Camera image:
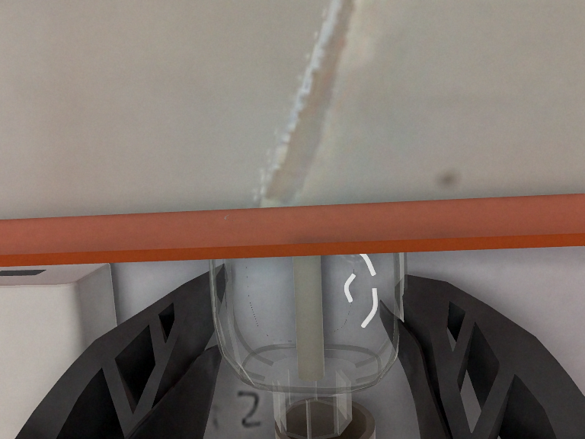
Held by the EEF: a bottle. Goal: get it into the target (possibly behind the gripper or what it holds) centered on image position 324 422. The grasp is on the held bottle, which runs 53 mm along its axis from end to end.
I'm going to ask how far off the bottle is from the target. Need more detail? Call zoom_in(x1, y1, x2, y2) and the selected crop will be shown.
zoom_in(200, 179, 460, 439)
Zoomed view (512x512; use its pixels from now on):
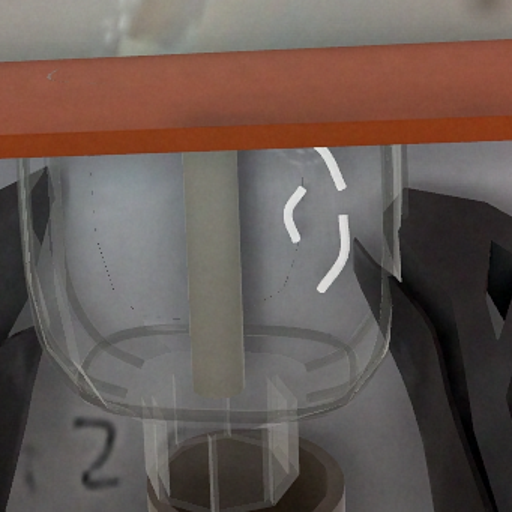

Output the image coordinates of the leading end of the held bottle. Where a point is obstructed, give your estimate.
(221, 471)

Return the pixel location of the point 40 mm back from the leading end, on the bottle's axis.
(209, 171)

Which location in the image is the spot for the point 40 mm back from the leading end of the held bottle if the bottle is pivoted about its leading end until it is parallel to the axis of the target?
(208, 172)

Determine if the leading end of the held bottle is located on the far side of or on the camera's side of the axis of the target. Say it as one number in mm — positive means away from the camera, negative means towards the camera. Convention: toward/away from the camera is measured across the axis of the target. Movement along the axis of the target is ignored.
2

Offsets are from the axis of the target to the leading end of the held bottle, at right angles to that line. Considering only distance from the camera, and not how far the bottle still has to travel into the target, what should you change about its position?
Move it closer to the camera

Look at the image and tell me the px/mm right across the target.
7.8

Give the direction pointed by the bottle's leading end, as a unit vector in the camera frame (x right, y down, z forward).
[0.04, 0.99, 0.16]

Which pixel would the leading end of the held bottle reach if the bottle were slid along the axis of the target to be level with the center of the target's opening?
(221, 473)

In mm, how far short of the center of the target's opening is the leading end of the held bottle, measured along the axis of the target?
0 mm

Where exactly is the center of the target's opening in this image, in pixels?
(244, 479)
